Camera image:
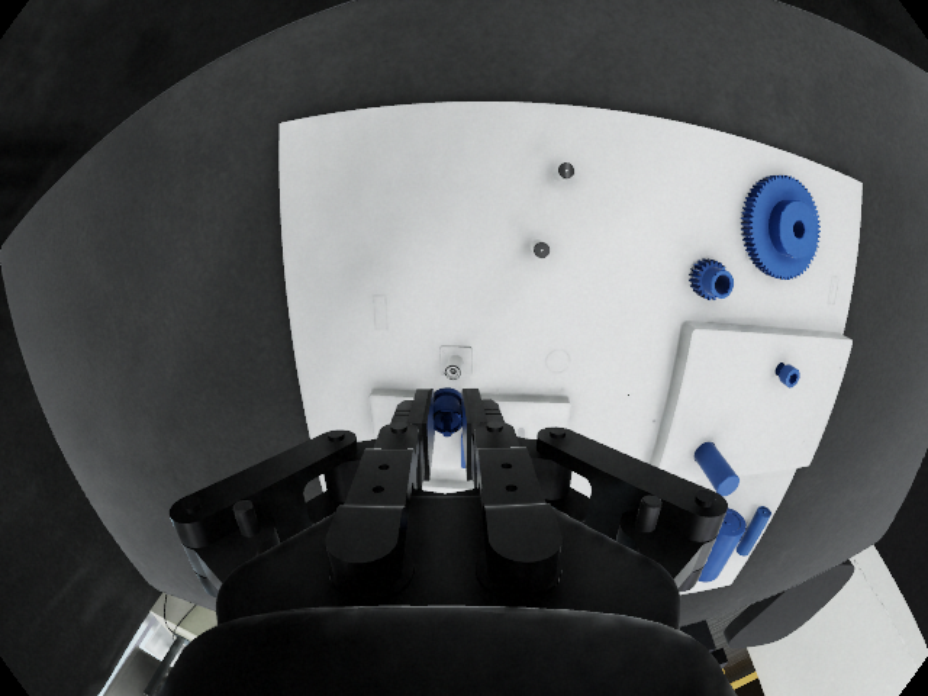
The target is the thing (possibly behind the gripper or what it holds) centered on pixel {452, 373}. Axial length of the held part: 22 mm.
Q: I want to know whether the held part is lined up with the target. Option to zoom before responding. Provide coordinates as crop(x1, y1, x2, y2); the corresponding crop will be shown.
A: crop(400, 320, 550, 470)
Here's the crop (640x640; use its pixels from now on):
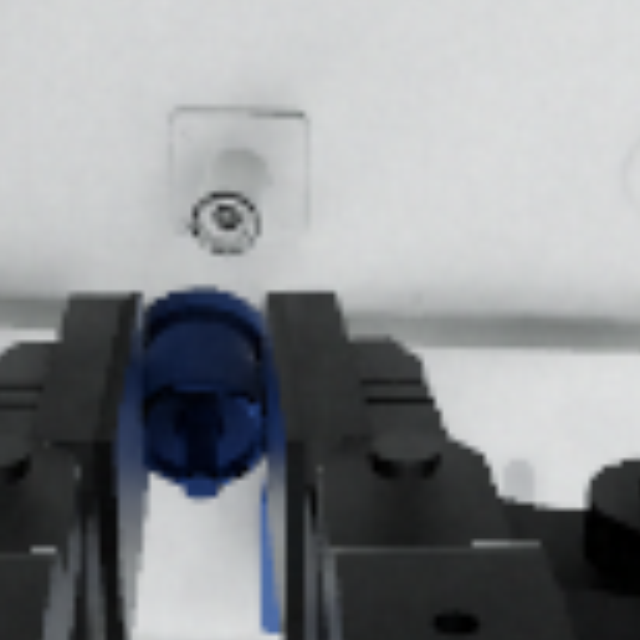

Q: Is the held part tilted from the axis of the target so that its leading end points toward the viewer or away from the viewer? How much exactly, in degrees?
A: 6.2° toward

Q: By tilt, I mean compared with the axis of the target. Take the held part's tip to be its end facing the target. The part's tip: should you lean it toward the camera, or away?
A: away

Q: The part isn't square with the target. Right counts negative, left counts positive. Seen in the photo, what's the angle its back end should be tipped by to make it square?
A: 8.4°

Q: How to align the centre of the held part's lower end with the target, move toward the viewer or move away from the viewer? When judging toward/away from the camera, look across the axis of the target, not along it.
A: Away

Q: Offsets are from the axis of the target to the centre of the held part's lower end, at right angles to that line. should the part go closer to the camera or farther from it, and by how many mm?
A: farther from the camera, 3.2 mm

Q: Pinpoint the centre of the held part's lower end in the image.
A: [200, 343]

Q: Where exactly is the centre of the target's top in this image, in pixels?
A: [225, 225]

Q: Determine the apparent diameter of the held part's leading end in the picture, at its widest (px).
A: 142

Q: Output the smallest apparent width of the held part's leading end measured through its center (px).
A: 114

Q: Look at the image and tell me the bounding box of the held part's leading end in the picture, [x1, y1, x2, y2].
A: [129, 284, 271, 399]

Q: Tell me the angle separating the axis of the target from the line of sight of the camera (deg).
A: 24.6

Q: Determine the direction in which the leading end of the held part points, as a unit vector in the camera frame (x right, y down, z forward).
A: [-0.03, -0.47, 0.88]

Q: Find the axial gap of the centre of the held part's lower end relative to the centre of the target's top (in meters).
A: 0.0360

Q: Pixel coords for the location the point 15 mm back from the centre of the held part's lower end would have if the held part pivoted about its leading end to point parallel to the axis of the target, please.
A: [180, 418]

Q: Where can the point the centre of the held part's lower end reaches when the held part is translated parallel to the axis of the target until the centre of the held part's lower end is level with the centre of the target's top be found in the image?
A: [237, 204]

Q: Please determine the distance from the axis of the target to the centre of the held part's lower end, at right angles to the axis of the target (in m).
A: 0.0033
